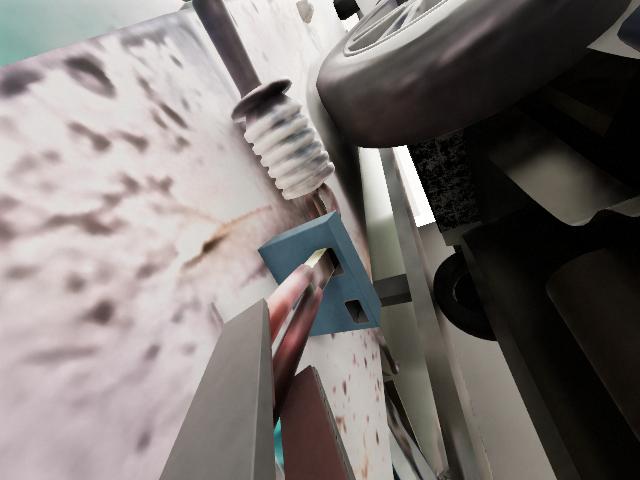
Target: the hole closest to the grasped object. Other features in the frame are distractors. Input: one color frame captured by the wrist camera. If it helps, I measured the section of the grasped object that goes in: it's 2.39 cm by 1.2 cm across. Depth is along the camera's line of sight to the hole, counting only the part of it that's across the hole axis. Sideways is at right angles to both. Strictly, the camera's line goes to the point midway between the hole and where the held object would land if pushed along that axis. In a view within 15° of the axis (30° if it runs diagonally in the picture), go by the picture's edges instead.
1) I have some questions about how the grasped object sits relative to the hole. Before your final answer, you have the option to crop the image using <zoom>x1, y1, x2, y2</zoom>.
<zoom>250, 220, 360, 330</zoom>
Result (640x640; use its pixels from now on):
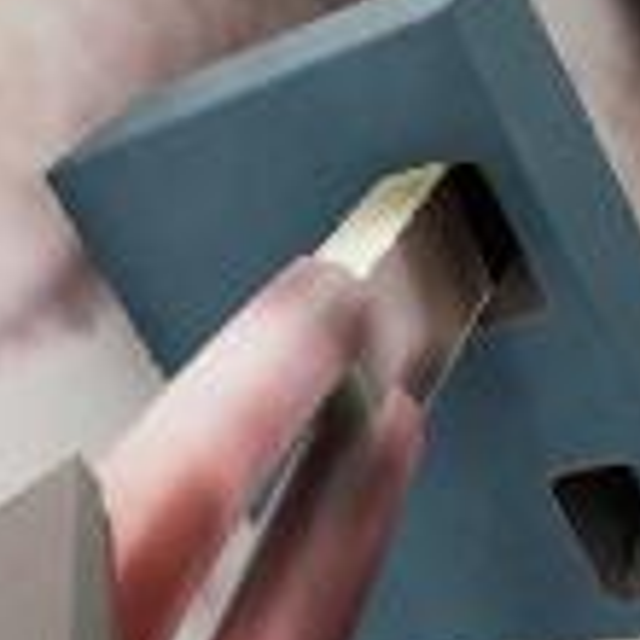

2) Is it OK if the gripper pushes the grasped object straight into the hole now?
Not yet. Swing the grasped object's rear end 2° to the left and 3° further from the camera, pivoting on its leading end. Turn it 4° anticlockwise, as seen from its rear end. Move the grasped object 6.3 mm to the right. Then slide it straight in.

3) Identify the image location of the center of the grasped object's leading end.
[436, 225]

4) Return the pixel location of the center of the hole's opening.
[471, 246]

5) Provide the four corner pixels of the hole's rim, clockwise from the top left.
[391, 186], [475, 157], [550, 307], [467, 330]

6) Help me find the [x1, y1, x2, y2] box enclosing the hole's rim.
[391, 157, 550, 330]

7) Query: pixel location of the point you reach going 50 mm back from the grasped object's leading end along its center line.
[337, 412]

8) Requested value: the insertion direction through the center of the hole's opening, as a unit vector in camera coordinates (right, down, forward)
[0.31, -0.40, 0.86]

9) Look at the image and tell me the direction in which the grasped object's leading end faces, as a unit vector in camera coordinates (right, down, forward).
[0.26, -0.37, 0.89]

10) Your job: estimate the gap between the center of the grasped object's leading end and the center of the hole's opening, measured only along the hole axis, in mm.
0.7 mm

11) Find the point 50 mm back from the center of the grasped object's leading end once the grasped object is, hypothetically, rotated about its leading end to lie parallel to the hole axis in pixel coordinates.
[314, 419]

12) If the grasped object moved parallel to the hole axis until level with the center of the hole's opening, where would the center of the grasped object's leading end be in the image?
[437, 223]

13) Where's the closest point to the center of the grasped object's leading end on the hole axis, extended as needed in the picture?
[469, 248]
